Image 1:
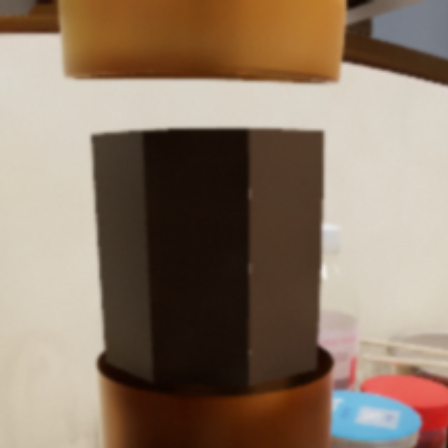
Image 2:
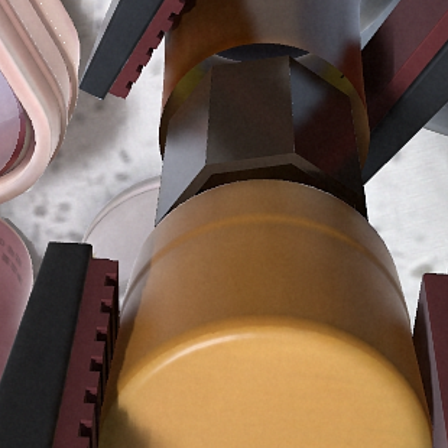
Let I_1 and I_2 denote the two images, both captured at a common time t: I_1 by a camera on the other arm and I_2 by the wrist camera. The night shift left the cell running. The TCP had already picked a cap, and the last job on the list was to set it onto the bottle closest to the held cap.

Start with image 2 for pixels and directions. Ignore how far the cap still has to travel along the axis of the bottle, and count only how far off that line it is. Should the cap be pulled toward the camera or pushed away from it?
pulled
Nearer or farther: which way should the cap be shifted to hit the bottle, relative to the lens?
Nearer
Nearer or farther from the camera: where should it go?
nearer
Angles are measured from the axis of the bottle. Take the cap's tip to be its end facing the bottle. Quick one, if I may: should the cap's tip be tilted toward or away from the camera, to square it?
Toward
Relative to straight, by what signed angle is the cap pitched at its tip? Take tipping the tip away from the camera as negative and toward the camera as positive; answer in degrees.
-4°
